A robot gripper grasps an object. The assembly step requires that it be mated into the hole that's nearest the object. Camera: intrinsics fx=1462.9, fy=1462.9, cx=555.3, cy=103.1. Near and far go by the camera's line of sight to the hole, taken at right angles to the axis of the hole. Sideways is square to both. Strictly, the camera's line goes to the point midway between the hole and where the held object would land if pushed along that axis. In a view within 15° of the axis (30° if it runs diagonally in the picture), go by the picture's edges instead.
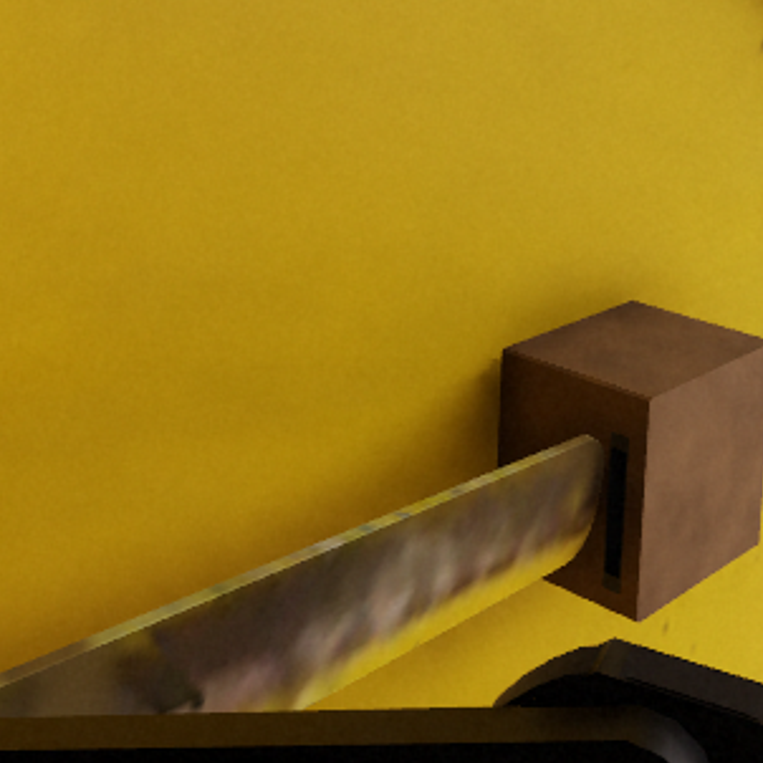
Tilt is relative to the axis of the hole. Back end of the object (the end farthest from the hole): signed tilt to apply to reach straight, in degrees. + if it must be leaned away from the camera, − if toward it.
12°

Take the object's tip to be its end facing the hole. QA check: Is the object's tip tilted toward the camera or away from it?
The tip is tilted 12° away from the camera.

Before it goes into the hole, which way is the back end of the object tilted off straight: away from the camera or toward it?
The back end is tilted 12° toward the camera.

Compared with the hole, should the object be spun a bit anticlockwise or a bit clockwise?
anticlockwise

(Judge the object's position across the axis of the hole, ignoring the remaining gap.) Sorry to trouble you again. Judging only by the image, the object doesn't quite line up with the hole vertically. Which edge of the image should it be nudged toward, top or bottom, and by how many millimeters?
Bottom, 4.0 mm

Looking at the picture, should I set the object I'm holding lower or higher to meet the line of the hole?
lower
